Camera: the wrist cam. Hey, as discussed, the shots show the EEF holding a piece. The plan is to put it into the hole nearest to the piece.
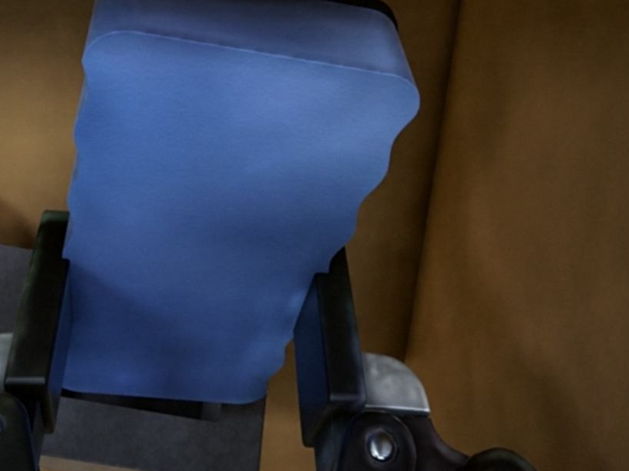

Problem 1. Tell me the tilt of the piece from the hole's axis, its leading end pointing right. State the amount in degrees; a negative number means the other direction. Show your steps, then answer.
Leading end at (160, 359)
50 mm back along its center line: (196, 239)
If it were straight, that would be at (190, 305)
The difference has a component of 5.2 px right
At about 4.93 px/mm, that's 5.2 / 4.93 = 1.1 mm
Its rear end leans asin(1.1 / 50) = 1° that way, so its leading end points left
=> -1

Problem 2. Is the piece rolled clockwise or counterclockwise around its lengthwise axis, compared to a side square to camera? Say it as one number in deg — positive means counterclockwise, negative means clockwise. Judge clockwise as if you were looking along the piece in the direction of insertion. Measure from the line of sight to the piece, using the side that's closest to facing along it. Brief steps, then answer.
Across its leading end, its midline runs from (68, 351) to (247, 367)
Square to the camera, that would run from (73, 334) to (246, 384)
So it's rolled about 12° counterclockwise
=> +12

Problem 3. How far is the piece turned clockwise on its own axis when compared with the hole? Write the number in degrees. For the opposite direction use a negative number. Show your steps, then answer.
Across its leading end, its midline runs from (68, 351) to (247, 367)
Matched to the hole, that would run from (69, 344) to (247, 374)
So it's rolled about 5° counterclockwise
=> -5

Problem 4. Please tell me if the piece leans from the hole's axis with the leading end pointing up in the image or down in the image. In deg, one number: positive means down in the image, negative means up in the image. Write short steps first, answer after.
Leading end at (160, 359)
50 mm back along its center line: (196, 239)
If it were straight, that would be at (190, 305)
The difference has a component of 70.6 px up in the image
At about 4.8 px/mm, that's 70.6 / 4.8 = 14.7 mm
Its rear end leans asin(14.7 / 50) = 17° that way, so its leading end points down in the image
=> +17

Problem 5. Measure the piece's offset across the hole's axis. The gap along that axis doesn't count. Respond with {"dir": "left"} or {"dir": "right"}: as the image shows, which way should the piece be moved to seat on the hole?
{"dir": "left"}

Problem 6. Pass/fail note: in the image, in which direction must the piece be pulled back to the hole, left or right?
Left

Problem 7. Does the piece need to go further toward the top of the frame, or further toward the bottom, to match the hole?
Further toward the top

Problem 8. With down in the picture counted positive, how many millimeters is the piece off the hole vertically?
3.7 mm

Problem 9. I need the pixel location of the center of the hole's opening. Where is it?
(138, 369)

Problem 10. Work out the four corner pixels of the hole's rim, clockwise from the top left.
(57, 317), (230, 348), (220, 423), (38, 392)

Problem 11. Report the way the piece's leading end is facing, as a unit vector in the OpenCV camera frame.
[-0.22, 0.72, 0.66]

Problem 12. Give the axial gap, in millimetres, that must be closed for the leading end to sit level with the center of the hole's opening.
Unclear when looking along the axis: about 22 to 45 mm. A side view would help.

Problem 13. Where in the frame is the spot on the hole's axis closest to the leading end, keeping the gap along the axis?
(149, 344)

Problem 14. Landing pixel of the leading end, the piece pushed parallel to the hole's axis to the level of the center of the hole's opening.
(147, 382)

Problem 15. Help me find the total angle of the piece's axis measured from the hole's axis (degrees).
17°
